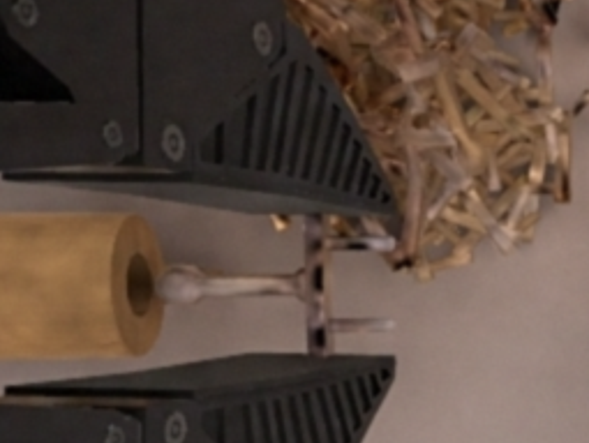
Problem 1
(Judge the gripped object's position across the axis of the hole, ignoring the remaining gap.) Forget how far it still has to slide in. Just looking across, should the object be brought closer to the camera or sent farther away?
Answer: closer
